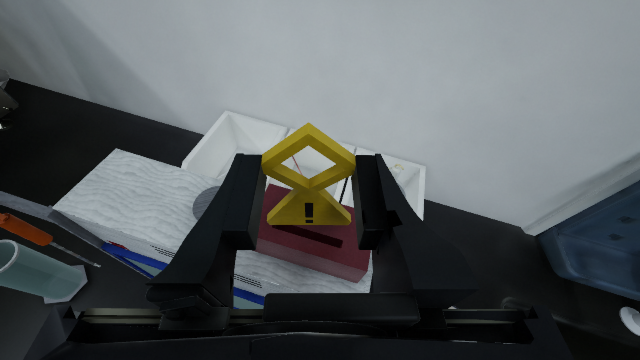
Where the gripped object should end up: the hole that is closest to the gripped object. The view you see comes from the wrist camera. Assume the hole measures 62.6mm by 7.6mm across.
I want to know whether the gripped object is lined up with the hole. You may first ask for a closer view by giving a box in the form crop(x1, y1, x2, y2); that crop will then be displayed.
crop(240, 100, 460, 320)
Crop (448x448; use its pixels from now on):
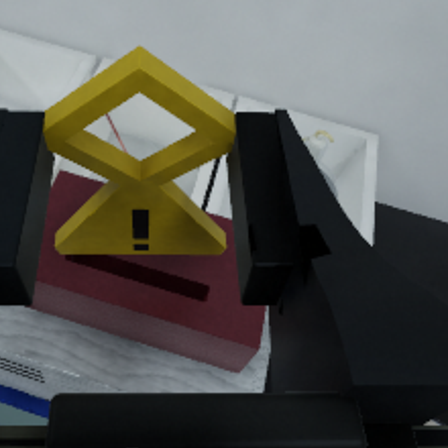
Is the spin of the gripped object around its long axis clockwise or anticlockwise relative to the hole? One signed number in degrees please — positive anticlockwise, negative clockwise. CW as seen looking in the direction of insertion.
16.4
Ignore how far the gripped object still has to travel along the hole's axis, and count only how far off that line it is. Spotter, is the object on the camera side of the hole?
Yes
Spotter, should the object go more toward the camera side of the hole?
No
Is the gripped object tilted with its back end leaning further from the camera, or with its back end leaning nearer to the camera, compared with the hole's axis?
Nearer
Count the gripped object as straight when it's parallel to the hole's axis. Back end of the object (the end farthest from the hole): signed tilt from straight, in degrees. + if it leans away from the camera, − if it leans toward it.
-2.9°
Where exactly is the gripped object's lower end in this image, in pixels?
x=141, y=246
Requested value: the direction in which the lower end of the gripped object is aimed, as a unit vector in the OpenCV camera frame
[-0.03, 0.55, 0.84]
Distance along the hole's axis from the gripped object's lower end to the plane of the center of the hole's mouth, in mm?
30 mm
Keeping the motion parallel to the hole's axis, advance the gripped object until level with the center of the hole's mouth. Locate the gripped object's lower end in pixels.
x=136, y=278
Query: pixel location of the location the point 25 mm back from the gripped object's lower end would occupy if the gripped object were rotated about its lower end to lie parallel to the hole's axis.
x=145, y=212
